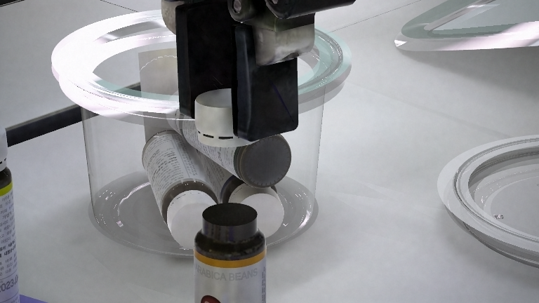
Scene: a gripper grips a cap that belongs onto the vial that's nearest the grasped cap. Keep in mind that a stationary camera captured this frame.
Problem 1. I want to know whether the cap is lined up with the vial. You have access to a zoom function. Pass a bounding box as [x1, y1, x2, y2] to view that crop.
[170, 70, 350, 250]
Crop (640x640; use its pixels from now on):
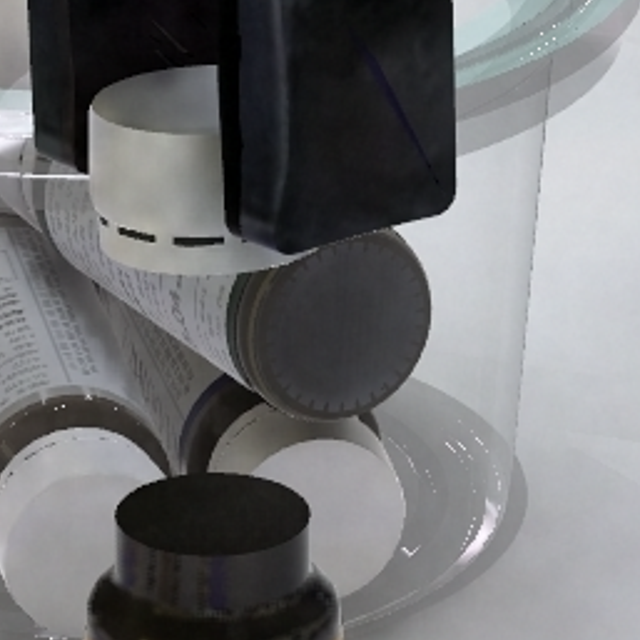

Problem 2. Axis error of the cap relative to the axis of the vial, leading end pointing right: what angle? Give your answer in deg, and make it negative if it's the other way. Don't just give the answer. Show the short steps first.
Leading end at (212, 239)
10 mm back along its center line: (208, 134)
If it were straight, that would be at (212, 137)
The difference has a component of 4.3 px left
At about 11.05 px/mm, that's 4.3 / 11.05 = 0.4 mm
Its top leans asin(0.4 / 10) = 2° that way, so its leading end points right
So: 2
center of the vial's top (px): (212, 513)
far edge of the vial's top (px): (212, 472)
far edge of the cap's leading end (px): (212, 204)
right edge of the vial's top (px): (311, 513)
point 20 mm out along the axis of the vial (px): (212, 314)
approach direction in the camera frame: [-0.01, 0.92, 0.39]
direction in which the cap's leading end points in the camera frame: [0.03, 0.95, 0.32]

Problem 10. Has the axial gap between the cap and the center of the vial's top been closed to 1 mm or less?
no
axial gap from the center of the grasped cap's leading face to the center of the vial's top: 27.5 mm
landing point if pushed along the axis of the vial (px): (213, 514)
